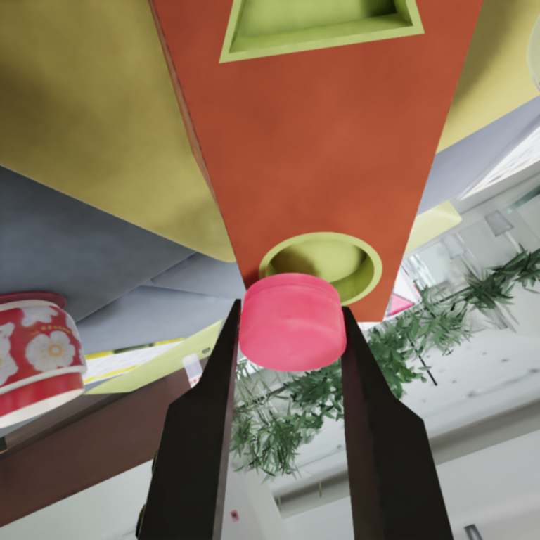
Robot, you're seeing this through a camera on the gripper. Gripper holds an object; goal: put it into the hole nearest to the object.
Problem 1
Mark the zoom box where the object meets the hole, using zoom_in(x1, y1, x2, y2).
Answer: zoom_in(150, 150, 440, 440)
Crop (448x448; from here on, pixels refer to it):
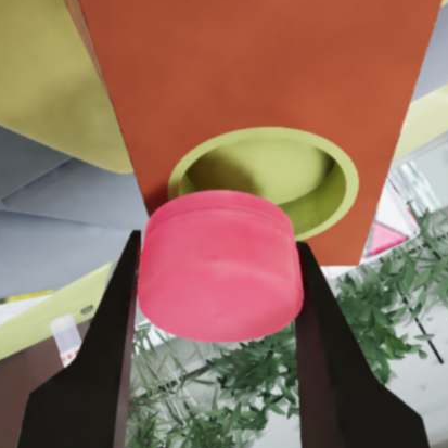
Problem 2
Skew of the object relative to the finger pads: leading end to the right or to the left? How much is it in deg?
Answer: 1° left
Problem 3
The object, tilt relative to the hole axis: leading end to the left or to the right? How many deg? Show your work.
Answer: Leading end at x=218, y=236
10 mm back along its center line: x=218, y=277
If it were straight, that would be at x=218, y=277
The difference has a component of 0.8 px to the right
At about 4.96 px/mm, that's 0.8 / 4.96 = 0.2 mm
Its rear end leans asin(0.2 / 10) = 1° that way, so its leading end points to the left
Answer: 1° left
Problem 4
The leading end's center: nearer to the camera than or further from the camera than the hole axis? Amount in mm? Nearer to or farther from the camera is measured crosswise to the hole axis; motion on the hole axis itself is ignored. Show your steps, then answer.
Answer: Leading end at x=218, y=236, hole at x=260, y=196
Gap along the axis ≈ 6.6 mm
Pushed straight in, it lands at x=218, y=212
Its miss has a component of 14.3 px further from the camera
Scale that way ≈ 2.79 px/mm
Offset = 14.3 / 2.79 = 5.1 mm
Answer: 5.1 mm further
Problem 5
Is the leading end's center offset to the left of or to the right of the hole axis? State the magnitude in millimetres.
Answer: 9.3 mm left
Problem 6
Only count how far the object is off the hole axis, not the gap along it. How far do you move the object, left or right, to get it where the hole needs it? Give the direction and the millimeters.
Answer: 9.3 mm right
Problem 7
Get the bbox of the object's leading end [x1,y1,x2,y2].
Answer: [145, 188, 292, 273]
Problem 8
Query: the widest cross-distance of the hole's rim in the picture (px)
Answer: 168
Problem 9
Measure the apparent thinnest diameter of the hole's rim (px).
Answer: 105
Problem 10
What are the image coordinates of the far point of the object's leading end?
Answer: x=221, y=273
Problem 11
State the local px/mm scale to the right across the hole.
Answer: 4.7
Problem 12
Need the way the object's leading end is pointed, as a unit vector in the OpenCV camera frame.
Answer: [0.03, -0.76, 0.65]
